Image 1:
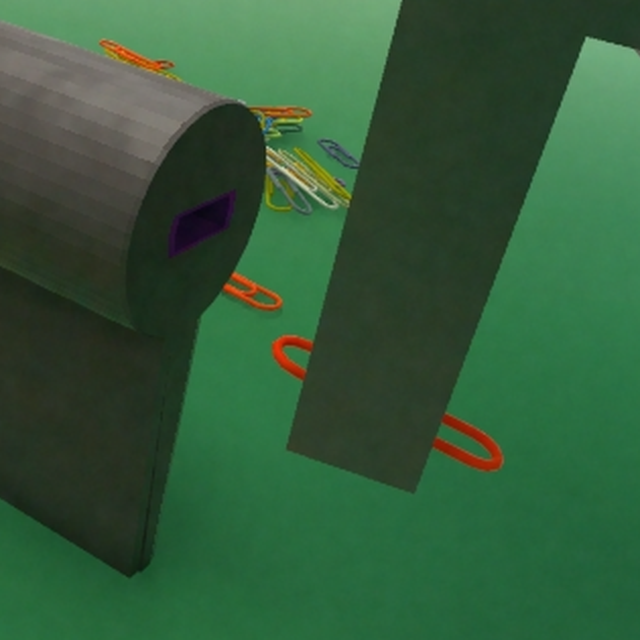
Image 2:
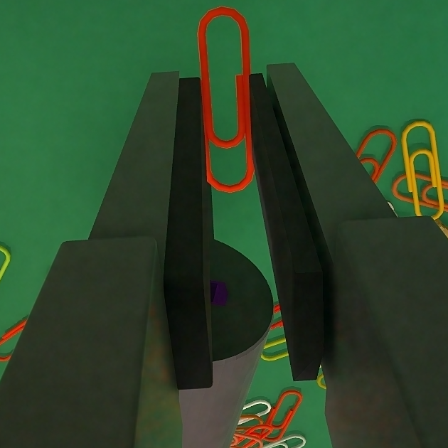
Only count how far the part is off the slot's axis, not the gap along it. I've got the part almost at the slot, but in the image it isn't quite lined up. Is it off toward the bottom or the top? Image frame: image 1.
bottom

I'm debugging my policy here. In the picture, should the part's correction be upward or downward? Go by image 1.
Upward

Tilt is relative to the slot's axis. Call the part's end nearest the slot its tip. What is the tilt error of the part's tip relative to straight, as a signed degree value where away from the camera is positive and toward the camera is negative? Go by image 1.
-19°

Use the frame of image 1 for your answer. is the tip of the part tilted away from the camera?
no

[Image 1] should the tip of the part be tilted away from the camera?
yes

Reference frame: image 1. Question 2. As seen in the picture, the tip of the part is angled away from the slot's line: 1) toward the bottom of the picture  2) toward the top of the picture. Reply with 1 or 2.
2

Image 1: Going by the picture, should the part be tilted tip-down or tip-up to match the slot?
tip-down

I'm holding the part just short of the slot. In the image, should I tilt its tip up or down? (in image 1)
Down
